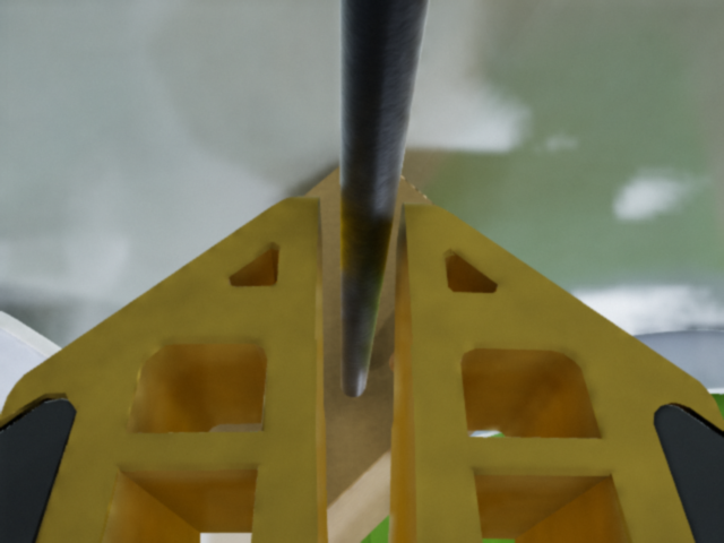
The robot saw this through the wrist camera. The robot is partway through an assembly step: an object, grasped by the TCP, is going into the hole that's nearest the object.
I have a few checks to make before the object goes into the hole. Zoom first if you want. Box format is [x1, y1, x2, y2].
[270, 280, 480, 490]
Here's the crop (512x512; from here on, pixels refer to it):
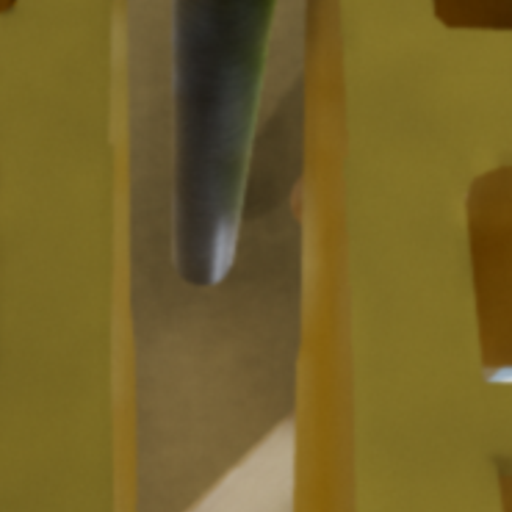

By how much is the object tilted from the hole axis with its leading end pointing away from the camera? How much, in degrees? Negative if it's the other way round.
4

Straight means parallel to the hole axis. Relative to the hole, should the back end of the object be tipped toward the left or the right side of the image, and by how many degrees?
Toward the left side, 8 degrees

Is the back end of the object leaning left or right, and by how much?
Right, 8°

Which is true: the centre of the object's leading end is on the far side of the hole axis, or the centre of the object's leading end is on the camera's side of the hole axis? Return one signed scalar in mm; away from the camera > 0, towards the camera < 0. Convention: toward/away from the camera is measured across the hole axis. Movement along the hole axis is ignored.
-2.4

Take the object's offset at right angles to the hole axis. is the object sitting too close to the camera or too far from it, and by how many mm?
too close to the camera, 2.4 mm

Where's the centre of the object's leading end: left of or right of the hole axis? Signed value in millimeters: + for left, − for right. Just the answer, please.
10.0

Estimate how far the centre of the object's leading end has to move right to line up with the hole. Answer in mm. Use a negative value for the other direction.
10.0
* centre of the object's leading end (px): [202, 260]
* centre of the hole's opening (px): [327, 199]
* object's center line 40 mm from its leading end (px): [218, 52]
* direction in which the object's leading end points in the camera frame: [-0.03, 0.41, 0.91]
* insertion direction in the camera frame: [0.12, 0.43, 0.89]
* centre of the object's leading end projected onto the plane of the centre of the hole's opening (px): [206, 269]
